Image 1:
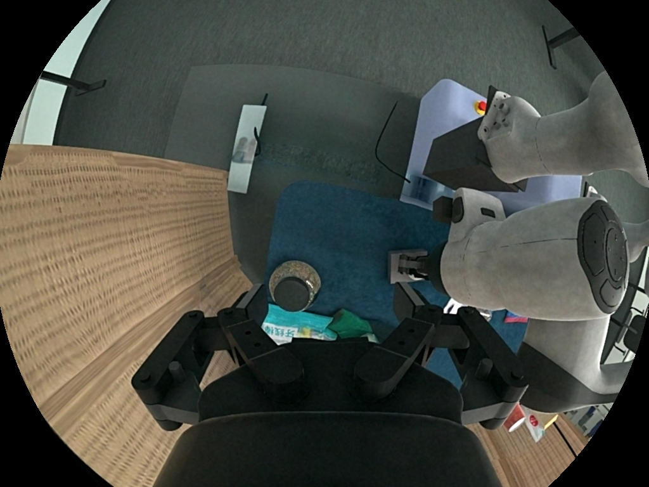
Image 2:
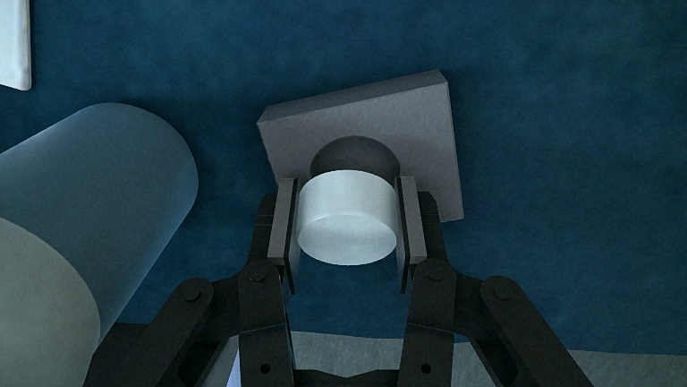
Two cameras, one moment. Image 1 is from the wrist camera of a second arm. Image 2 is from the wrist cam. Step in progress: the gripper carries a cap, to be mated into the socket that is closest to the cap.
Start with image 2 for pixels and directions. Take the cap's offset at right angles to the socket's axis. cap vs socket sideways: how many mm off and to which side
2 mm, left
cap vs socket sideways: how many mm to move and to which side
2 mm, right
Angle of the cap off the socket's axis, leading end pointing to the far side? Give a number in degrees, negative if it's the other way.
-26
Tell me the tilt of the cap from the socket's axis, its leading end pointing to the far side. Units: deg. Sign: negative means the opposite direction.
-26
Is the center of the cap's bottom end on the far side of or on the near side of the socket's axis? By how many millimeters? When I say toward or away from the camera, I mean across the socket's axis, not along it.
1 mm to the near side
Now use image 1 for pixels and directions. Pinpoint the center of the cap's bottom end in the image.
(416, 270)
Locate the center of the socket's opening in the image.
(411, 266)
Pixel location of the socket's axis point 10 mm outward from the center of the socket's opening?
(413, 268)
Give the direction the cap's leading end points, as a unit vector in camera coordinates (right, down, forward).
[-0.04, 0.23, 0.97]
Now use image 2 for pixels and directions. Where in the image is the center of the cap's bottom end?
(348, 201)
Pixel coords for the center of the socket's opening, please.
(355, 180)
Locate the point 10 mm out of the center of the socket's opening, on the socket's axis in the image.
(354, 191)
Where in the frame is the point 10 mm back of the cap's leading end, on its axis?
(347, 223)
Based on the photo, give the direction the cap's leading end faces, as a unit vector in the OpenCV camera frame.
[0.02, -0.80, 0.60]
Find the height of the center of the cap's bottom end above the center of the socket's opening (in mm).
19
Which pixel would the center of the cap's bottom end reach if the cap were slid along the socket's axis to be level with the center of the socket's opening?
(349, 178)
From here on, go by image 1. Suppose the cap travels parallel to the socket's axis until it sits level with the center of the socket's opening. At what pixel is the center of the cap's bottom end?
(412, 267)
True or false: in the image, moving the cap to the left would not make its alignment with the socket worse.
True
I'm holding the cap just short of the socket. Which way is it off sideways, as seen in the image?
Right.
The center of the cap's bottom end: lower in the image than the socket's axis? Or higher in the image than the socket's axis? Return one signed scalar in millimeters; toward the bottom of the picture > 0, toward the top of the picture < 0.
1
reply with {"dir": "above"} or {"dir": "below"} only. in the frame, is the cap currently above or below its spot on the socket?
{"dir": "below"}
